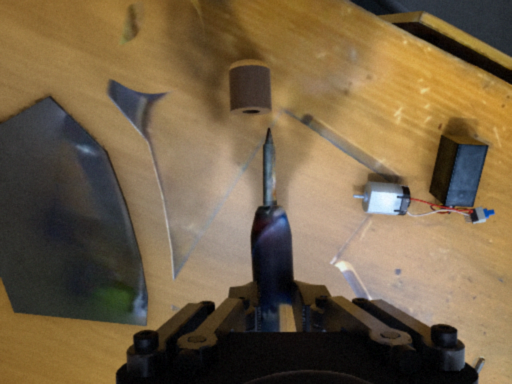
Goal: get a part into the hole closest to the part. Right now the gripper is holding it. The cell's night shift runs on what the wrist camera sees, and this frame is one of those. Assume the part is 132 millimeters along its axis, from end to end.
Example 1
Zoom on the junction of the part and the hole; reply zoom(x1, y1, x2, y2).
zoom(210, 90, 310, 190)
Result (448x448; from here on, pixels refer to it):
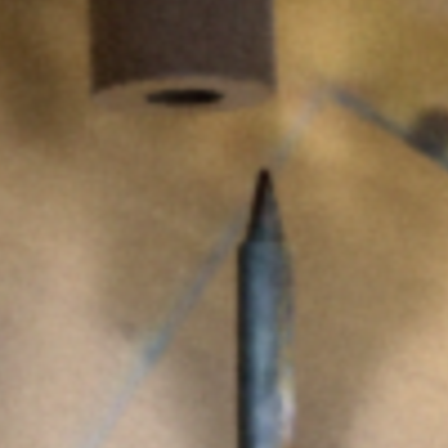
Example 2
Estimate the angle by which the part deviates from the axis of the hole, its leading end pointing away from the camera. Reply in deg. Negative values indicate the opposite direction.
0
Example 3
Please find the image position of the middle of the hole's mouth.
(183, 97)
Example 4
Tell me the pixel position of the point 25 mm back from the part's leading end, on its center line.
(272, 385)
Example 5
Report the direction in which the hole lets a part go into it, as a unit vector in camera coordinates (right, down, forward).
[-0.04, -1.00, 0.02]
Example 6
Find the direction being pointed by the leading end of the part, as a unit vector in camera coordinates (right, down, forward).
[-0.04, -1.00, 0.03]
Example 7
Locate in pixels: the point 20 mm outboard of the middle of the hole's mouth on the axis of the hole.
(190, 270)
